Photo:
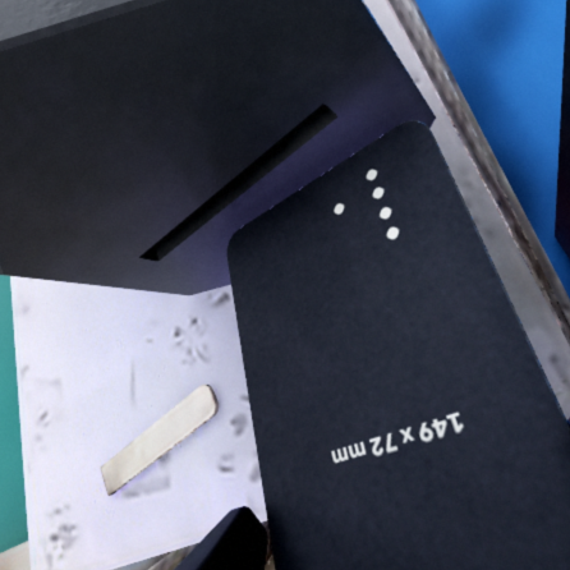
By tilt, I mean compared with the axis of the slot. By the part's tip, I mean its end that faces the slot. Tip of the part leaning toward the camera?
No

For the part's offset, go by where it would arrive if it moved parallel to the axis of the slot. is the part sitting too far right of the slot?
yes

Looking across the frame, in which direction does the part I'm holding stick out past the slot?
To the right.

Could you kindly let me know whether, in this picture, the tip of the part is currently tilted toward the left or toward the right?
The tip is tilted toward the right.
